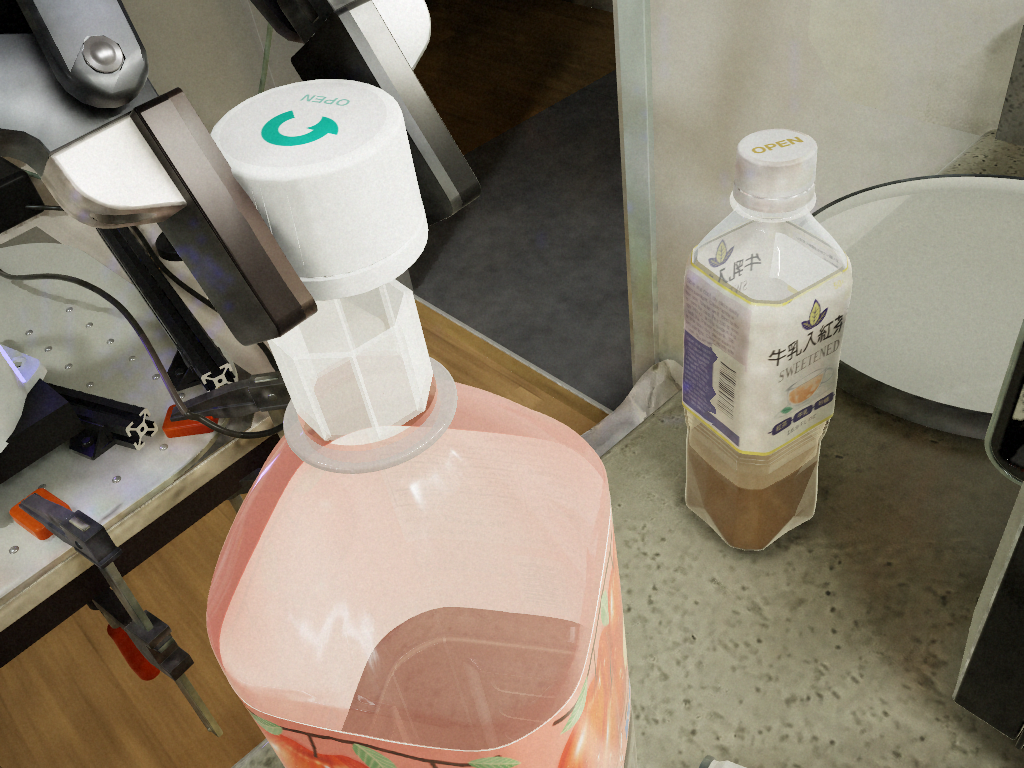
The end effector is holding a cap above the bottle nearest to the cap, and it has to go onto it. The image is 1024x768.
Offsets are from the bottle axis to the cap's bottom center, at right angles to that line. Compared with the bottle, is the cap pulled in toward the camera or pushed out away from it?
Pushed out
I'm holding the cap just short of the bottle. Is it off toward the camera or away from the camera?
It's off away from the camera.
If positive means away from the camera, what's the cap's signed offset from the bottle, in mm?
+6.1 mm
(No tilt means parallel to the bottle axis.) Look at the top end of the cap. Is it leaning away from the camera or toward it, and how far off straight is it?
Toward the camera, 4 degrees
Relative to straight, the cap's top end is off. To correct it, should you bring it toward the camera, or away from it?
away
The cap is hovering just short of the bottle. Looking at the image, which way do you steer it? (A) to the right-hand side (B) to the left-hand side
B
